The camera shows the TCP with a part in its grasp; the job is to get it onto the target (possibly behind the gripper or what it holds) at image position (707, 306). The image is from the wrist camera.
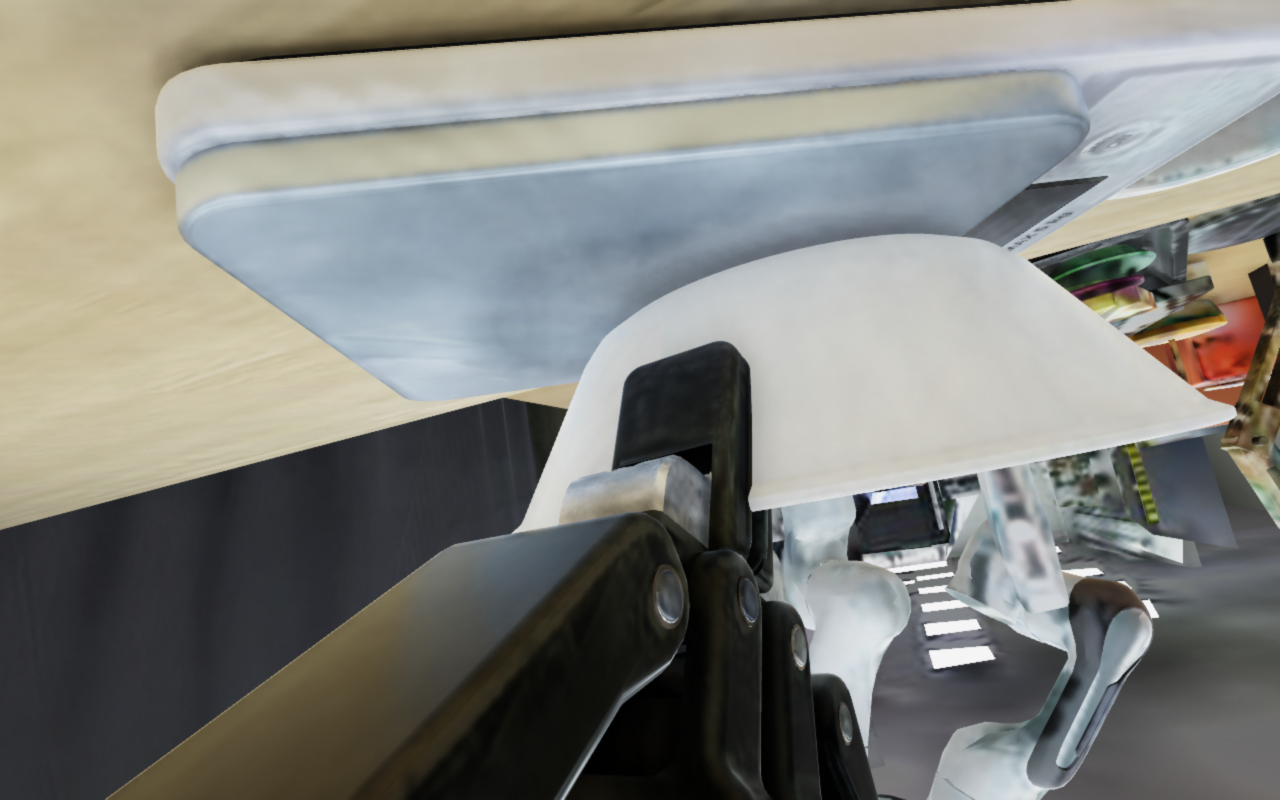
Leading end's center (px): (784, 305)
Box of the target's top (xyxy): [417, 109, 1136, 393]
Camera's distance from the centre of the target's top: 17.1 cm
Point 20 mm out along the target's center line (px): (721, 380)
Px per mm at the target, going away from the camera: 1.1
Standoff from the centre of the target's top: 2.6 mm
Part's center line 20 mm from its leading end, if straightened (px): (800, 377)

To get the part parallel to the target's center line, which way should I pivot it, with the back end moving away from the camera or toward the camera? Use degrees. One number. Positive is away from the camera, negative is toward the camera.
-1.1

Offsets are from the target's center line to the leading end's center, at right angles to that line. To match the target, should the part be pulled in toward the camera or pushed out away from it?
Pulled in

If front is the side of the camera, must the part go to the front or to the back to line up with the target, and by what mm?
To the front, 5.8 mm.

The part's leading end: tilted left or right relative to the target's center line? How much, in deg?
0.3 degrees left
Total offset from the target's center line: 20.6 mm
